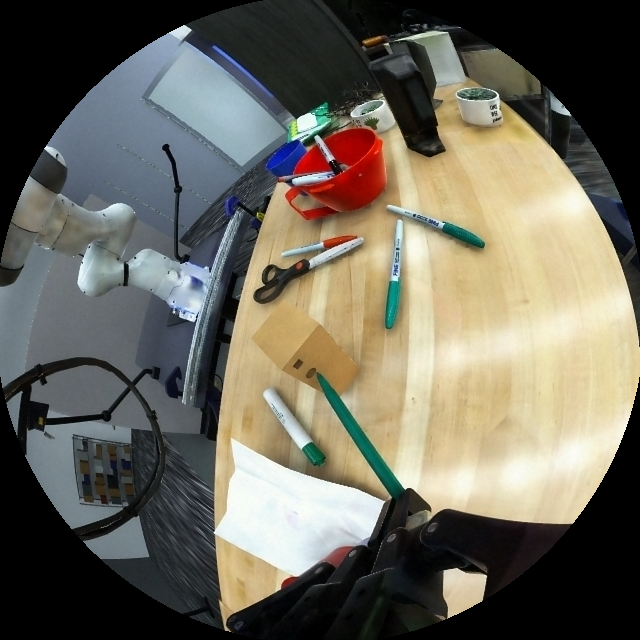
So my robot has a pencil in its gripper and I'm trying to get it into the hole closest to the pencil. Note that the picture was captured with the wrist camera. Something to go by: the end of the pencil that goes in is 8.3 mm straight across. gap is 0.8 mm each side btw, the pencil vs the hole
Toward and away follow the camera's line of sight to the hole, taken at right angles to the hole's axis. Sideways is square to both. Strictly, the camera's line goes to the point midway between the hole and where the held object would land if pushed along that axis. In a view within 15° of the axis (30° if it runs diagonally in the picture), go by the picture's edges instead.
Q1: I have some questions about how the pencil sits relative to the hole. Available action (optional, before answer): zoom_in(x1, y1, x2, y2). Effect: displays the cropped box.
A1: zoom_in(250, 330, 350, 430)
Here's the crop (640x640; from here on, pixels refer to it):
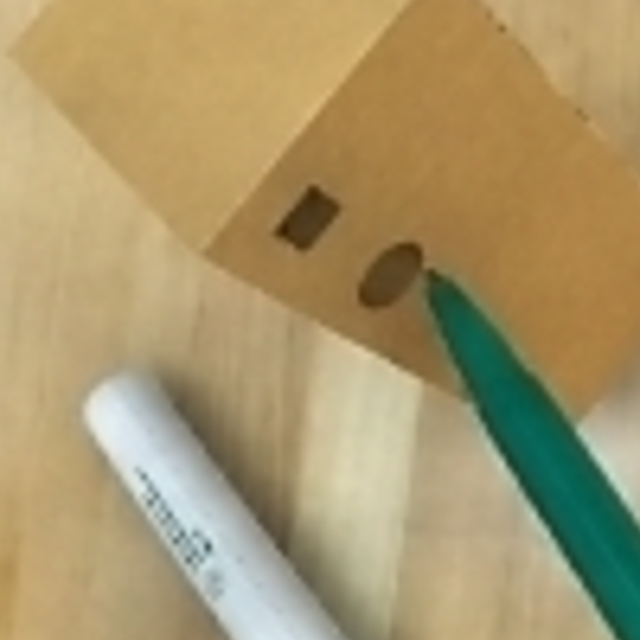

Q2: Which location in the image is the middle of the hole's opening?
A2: (391, 276)

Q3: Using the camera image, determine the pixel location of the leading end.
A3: (427, 268)

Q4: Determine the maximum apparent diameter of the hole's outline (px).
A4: 83

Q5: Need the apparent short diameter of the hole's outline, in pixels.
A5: 45

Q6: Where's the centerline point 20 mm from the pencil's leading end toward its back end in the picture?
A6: (502, 387)

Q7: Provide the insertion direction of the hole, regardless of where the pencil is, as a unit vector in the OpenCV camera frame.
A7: [-0.65, -0.42, 0.63]

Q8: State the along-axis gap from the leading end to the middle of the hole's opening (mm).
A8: 3

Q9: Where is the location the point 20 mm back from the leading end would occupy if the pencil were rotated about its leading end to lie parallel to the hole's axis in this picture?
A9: (541, 365)

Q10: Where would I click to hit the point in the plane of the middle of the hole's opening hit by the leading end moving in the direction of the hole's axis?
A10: (412, 256)

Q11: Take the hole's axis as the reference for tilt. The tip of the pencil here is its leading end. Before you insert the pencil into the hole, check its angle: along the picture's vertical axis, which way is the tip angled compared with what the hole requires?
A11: Up

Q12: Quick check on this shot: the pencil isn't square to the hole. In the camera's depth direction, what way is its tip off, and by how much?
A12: Away from the camera, 6.9°

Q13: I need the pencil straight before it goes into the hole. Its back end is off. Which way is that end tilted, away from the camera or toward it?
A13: Toward the camera.

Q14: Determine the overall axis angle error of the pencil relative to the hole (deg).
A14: 15.4
